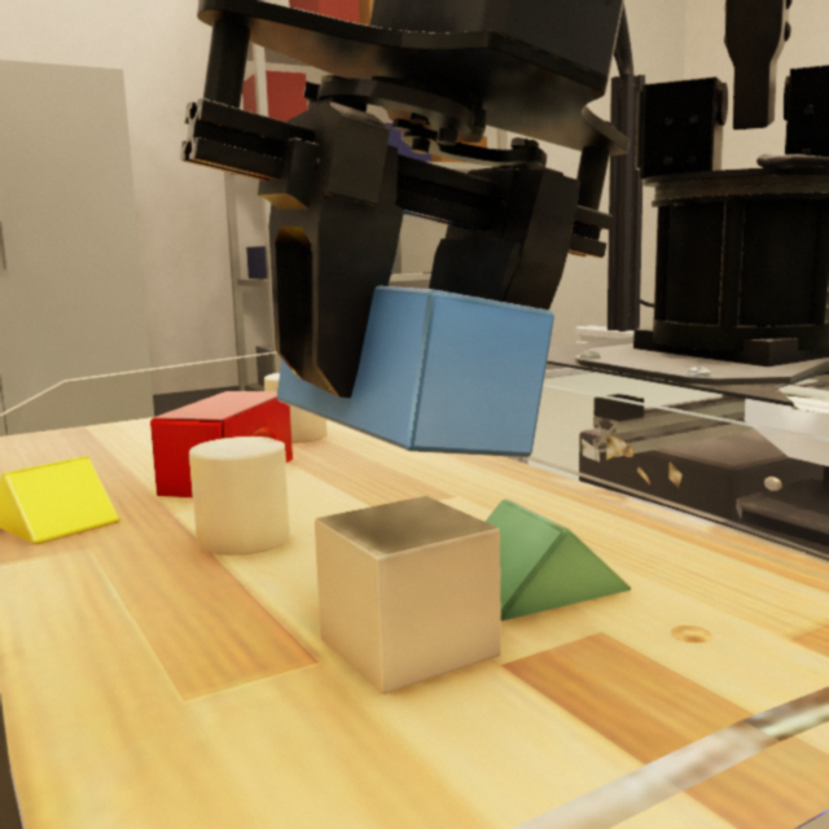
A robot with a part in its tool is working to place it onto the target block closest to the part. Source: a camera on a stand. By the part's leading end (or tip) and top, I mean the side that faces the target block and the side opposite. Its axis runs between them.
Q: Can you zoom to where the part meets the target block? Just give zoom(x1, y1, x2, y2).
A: zoom(220, 230, 590, 600)
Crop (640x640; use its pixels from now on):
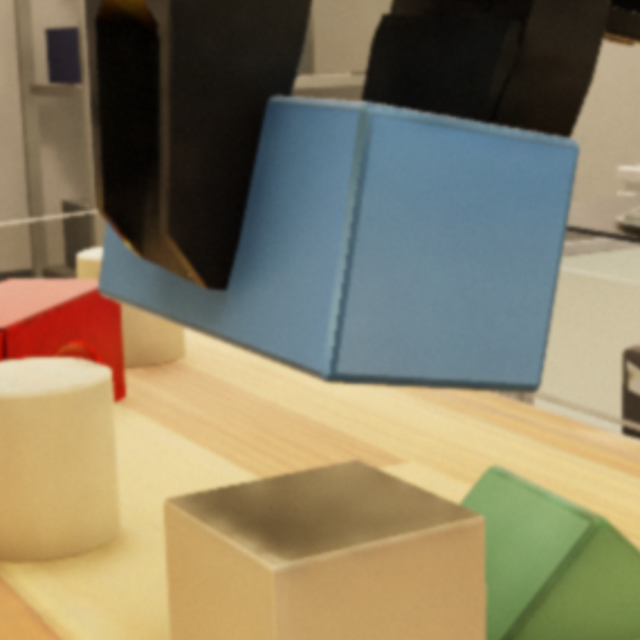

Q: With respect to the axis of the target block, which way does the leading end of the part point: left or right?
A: Left

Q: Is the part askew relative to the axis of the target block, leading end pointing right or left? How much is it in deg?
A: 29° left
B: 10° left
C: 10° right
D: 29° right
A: B

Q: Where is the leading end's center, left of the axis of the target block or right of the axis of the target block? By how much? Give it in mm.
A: Left, 2.1 mm

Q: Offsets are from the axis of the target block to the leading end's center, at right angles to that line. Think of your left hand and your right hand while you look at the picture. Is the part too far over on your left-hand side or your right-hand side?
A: It's too far over on the left-hand side.

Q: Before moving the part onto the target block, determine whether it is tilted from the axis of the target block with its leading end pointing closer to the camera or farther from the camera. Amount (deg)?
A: Closer, 5°

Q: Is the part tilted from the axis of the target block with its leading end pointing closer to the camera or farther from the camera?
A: Closer

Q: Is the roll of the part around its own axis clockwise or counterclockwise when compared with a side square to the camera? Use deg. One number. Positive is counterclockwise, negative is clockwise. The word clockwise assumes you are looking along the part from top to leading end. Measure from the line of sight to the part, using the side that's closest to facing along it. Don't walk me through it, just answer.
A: 31

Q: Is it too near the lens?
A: No

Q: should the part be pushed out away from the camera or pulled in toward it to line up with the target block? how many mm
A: pulled in toward the camera, 3.8 mm

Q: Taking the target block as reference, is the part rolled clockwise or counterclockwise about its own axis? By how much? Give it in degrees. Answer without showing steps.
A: Counterclockwise, 1°

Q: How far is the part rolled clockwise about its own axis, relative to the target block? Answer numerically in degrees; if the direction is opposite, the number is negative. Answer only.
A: -1

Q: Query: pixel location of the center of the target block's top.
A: [319, 505]

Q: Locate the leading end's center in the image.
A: [296, 340]

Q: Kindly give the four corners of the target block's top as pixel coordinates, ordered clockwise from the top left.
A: [157, 496], [357, 456], [490, 514], [271, 567]

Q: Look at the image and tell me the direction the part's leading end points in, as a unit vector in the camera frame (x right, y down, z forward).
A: [-0.14, 0.98, 0.10]

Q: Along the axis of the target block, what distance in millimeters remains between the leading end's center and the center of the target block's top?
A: 20.1 mm

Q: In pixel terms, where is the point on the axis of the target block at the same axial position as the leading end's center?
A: [313, 346]

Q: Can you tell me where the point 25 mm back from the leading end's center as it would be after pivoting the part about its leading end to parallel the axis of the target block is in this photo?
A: [289, 136]

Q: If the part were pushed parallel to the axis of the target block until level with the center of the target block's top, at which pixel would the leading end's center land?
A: [302, 496]
